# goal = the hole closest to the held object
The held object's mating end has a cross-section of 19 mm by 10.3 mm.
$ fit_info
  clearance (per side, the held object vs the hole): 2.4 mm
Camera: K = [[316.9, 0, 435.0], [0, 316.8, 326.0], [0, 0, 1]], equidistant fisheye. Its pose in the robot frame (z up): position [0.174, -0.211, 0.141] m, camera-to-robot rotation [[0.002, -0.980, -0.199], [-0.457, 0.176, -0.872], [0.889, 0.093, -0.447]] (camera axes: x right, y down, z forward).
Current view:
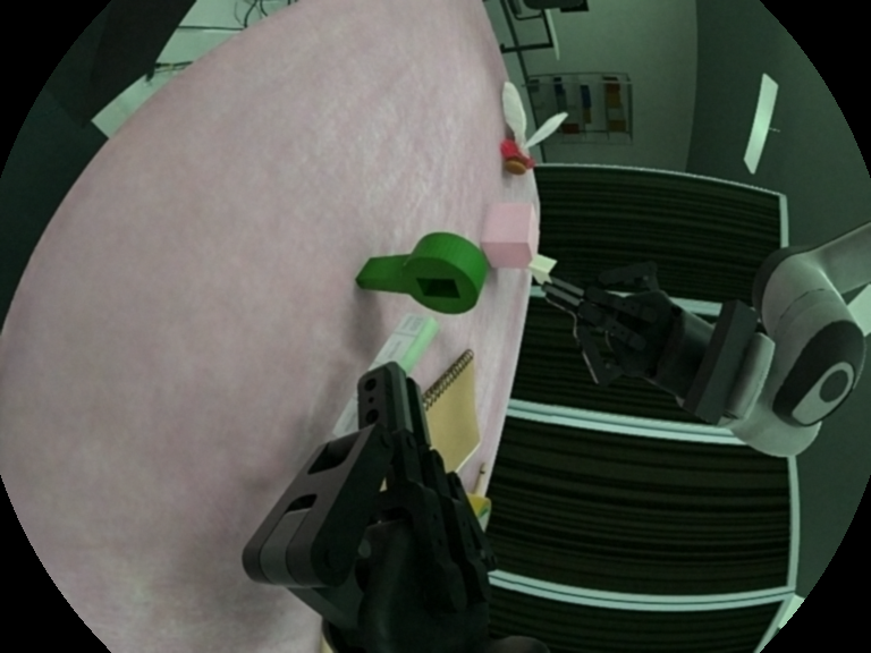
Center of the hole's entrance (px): (438, 288)

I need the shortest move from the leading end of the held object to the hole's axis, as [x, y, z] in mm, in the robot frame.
[2.1, 1.8, 1.8]
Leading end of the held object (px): (423, 319)
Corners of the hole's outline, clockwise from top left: (415, 278), (454, 279), (460, 298), (424, 296)
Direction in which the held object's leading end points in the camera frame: [0.48, -0.79, 0.38]

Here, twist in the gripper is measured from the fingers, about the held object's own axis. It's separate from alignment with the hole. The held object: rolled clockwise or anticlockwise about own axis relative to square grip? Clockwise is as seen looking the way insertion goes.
Anticlockwise

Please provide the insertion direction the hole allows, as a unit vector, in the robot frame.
[0.66, -0.75, 0.00]

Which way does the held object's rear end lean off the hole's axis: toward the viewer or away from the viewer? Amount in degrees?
9 deg away

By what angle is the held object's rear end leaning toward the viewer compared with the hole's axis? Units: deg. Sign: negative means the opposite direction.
-9
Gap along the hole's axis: 21 mm
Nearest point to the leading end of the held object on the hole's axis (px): (424, 316)
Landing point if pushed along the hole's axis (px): (436, 291)

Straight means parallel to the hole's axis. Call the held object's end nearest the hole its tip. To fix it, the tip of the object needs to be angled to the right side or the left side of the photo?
It needs to be angled to the left side.

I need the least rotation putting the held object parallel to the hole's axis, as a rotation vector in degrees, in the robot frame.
[8, 7, -4]
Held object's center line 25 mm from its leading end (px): (399, 357)

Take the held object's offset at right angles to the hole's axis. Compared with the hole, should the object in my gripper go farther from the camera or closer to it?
It should go closer to the camera.

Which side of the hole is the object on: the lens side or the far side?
the far side

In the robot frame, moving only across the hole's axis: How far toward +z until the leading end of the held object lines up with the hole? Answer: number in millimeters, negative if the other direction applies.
2

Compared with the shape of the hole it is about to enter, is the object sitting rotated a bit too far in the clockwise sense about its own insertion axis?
No

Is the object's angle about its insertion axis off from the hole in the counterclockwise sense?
Yes.
